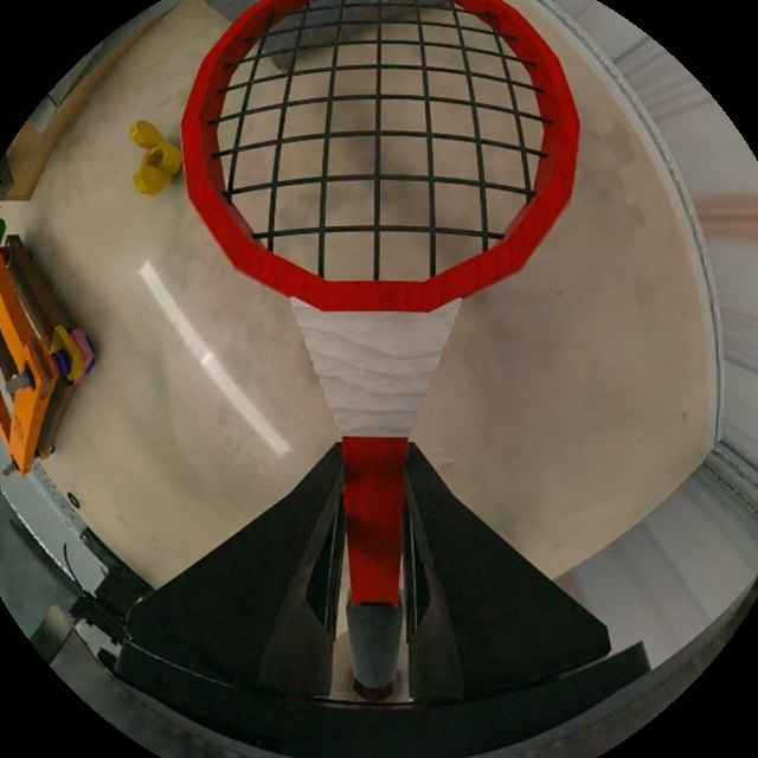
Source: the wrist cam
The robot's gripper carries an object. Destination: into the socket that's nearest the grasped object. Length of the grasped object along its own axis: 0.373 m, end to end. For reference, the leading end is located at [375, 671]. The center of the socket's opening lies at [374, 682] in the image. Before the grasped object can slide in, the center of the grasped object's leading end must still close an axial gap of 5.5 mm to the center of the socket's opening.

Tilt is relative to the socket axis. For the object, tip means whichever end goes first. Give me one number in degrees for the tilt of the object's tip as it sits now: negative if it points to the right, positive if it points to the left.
-3°

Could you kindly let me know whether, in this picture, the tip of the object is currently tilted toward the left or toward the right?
The tip is tilted toward the right.

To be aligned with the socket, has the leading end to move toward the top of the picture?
no
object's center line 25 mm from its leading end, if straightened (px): [377, 661]
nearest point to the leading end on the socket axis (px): [375, 680]
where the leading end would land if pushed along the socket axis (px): [374, 673]
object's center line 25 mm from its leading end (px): [375, 656]

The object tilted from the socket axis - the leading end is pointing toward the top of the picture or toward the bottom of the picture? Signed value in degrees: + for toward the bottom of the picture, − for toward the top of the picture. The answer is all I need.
8

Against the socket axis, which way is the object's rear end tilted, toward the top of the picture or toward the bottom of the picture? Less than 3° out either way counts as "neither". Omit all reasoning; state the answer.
up
